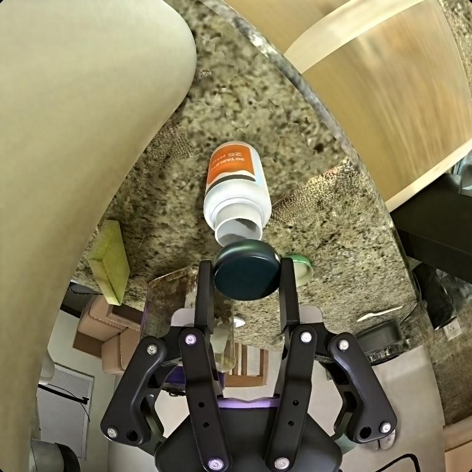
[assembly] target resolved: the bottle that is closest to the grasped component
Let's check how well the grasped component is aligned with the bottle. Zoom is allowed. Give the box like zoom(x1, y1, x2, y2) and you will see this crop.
zoom(190, 180, 310, 300)
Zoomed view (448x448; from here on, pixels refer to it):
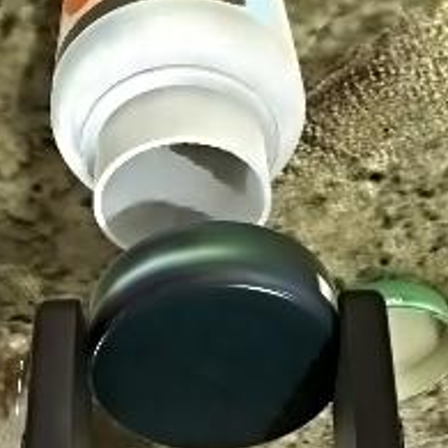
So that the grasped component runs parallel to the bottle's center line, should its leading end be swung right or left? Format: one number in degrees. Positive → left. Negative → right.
0.4
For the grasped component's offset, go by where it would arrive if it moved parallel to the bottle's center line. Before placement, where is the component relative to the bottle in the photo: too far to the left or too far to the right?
It's too far to the right.
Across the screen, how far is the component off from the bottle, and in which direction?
4.0 mm to the right
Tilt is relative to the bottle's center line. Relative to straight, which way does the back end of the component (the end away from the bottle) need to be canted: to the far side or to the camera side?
Far side
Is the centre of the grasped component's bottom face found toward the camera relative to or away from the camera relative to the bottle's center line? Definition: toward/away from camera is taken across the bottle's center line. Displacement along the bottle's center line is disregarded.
away
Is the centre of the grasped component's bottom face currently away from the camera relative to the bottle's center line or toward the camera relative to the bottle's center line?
away
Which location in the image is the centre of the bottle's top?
(182, 205)
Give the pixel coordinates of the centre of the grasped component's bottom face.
(213, 316)
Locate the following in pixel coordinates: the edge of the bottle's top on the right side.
(272, 199)
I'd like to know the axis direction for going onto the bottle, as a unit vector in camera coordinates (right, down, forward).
[-0.03, -0.71, 0.70]
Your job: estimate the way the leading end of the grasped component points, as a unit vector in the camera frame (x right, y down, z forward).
[-0.01, -0.61, 0.79]
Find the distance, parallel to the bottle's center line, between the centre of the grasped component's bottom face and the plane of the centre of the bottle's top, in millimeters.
22.4 mm
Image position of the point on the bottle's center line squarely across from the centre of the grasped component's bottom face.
(187, 305)
